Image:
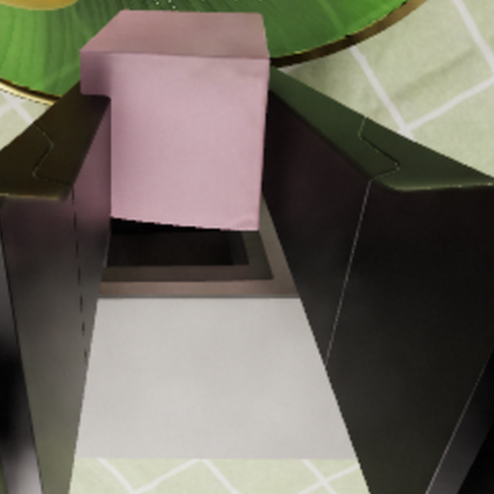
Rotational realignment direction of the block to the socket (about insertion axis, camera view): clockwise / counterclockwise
counterclockwise

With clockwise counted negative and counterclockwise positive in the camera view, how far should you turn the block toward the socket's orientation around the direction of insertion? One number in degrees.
+11°

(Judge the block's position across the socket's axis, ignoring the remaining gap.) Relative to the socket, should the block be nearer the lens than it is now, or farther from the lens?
Farther

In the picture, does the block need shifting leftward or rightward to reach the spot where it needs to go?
It needs shifting leftward.

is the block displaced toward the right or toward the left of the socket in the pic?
toward the right

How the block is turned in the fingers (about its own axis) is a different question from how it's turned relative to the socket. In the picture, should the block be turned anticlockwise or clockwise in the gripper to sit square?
anticlockwise

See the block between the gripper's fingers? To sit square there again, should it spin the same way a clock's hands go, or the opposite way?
It should spin the opposite way to a clock's hands, by 14°.
